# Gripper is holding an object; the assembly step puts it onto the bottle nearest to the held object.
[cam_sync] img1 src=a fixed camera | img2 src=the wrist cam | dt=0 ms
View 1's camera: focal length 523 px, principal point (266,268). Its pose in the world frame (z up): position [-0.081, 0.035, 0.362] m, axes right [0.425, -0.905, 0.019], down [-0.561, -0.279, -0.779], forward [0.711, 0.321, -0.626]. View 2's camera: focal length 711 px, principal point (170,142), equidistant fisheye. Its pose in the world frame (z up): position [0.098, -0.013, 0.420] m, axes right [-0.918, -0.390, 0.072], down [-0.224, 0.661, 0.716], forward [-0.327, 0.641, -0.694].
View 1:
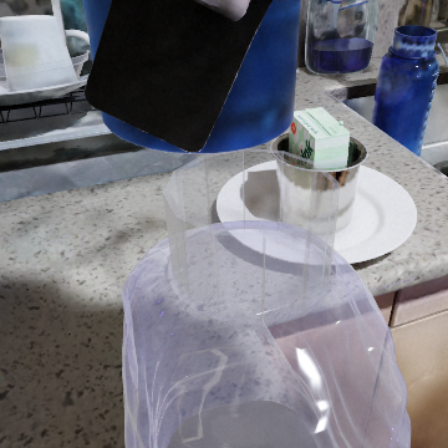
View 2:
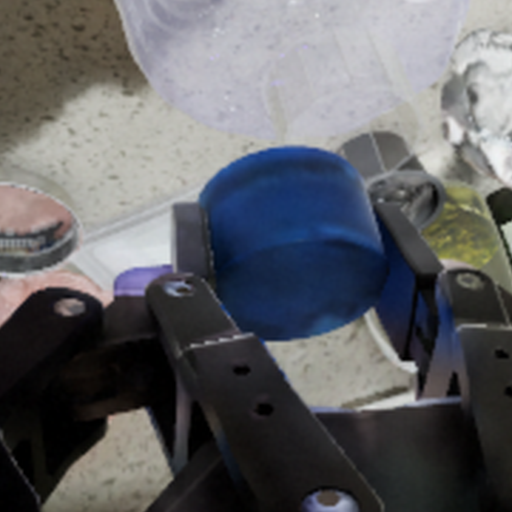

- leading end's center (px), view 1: (200,117)
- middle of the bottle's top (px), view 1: (252,187)
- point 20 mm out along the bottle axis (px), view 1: (253,90)
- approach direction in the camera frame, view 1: [-0.02, 0.78, 0.63]
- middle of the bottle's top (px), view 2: (354,141)
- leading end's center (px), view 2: (280,203)
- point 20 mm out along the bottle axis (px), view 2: (375,206)
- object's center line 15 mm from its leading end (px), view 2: (289,254)
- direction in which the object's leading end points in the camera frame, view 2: [-0.05, -0.71, 0.70]
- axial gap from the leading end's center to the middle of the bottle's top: 7.0 mm
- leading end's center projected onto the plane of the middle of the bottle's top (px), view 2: (275,181)
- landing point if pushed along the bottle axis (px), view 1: (201,146)

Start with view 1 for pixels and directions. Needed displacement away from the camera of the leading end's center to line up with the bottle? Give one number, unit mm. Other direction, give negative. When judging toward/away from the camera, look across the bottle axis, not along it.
-19.3

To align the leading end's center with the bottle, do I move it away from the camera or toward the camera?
toward

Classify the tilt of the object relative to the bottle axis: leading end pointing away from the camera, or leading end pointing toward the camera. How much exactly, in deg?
1° toward
